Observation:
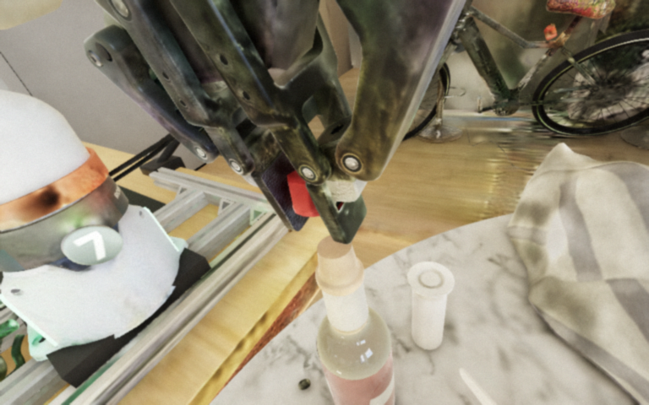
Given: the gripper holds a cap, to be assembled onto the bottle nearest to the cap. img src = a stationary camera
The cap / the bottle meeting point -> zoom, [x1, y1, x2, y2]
[270, 180, 380, 290]
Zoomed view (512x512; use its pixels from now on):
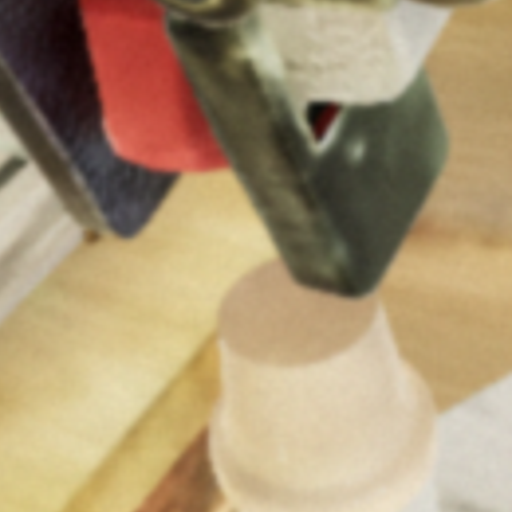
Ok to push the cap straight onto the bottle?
Not yet. Tilt the cap's rear end 2° left and 9° towards the camera, pivoting on its lower end. Move the cap 2.8 mm right. Then push it straight on.
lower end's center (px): (227, 112)
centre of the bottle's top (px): (297, 307)
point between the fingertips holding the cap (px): (265, 196)
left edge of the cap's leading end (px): (105, 134)
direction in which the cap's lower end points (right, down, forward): [0.15, 0.89, 0.43]
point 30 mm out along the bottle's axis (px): (250, 80)
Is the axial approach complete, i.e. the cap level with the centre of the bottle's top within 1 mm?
no
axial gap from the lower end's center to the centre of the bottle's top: 26.3 mm
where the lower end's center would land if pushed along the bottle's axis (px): (270, 306)
